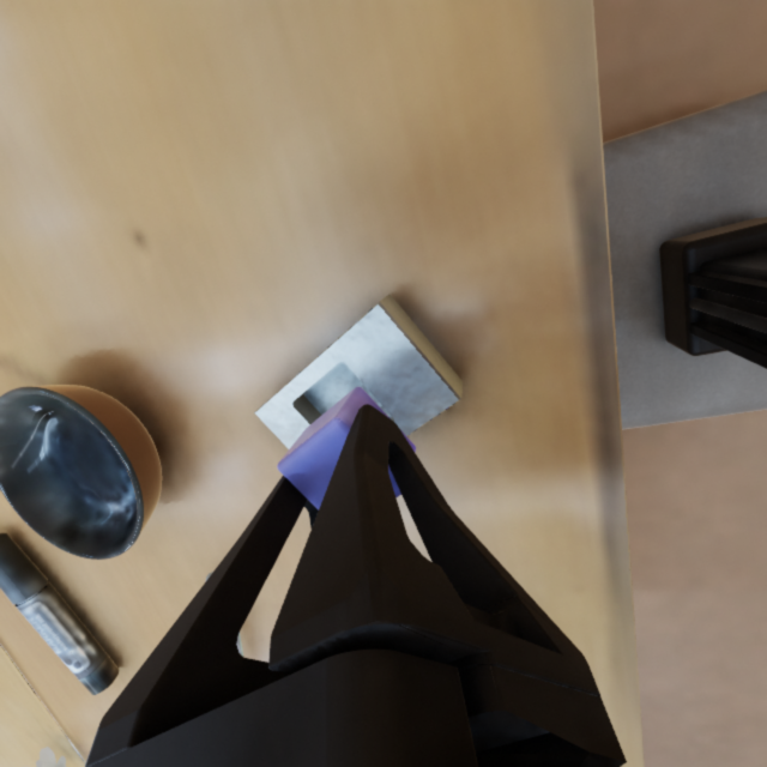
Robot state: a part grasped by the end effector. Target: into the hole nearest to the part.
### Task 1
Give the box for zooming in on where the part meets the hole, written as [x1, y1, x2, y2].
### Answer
[230, 280, 480, 530]
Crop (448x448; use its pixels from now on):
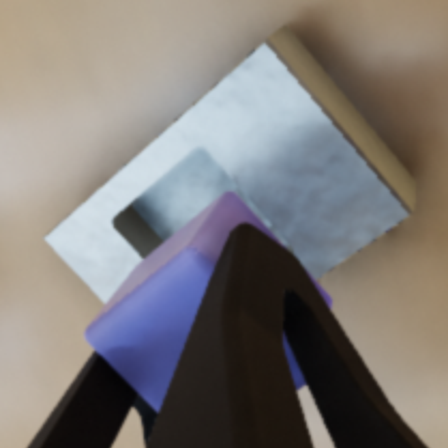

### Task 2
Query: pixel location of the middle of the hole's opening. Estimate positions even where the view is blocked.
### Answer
(201, 237)

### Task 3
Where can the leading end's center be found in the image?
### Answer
(233, 282)

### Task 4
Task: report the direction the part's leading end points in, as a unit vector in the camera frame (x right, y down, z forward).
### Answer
[0.19, -0.35, 0.92]

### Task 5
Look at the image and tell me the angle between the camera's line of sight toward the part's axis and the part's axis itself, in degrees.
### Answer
32°

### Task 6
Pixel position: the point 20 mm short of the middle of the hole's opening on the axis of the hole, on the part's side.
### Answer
(170, 280)

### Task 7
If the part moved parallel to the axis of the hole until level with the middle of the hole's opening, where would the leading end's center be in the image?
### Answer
(251, 248)

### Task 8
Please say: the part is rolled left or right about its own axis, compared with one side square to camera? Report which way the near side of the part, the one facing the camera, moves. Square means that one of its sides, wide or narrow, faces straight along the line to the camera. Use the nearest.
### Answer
Right

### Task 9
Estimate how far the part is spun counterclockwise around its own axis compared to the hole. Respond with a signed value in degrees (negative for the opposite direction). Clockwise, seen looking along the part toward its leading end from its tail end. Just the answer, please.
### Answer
1

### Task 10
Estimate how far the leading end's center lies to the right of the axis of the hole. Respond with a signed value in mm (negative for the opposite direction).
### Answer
11.4

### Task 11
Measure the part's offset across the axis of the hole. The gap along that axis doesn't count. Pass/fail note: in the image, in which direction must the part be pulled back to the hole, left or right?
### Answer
Left

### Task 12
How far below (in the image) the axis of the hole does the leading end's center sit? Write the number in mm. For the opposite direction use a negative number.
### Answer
1.4

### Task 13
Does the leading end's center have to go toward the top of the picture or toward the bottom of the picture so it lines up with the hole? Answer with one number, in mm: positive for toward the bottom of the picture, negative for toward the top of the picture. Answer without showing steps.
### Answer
-1.4

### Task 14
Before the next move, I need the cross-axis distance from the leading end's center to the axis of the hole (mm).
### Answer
11.5 mm
